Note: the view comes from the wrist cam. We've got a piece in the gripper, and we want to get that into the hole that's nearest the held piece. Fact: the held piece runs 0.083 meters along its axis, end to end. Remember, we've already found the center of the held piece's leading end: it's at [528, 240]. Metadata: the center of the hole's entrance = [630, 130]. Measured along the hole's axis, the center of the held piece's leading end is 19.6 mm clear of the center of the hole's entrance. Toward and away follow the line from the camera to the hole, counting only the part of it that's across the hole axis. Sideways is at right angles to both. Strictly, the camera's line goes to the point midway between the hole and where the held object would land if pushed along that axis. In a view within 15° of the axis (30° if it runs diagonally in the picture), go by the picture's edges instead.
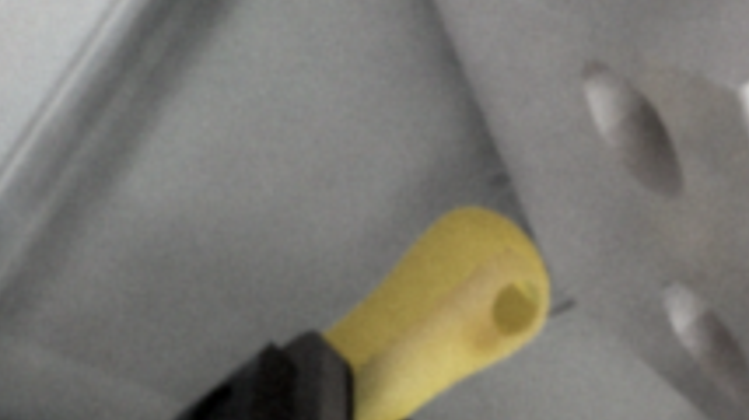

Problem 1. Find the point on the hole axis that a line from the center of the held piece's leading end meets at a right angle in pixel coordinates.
[526, 199]
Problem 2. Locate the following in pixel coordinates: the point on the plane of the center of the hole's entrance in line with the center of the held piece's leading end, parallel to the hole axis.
[626, 173]
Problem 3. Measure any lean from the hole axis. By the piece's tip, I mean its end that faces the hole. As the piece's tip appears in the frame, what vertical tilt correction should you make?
Tip tilted down
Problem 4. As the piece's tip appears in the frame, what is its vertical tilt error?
Tip tilted up
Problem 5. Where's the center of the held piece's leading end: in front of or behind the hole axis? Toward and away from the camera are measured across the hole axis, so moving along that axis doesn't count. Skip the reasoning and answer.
Behind
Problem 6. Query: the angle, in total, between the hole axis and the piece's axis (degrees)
7°
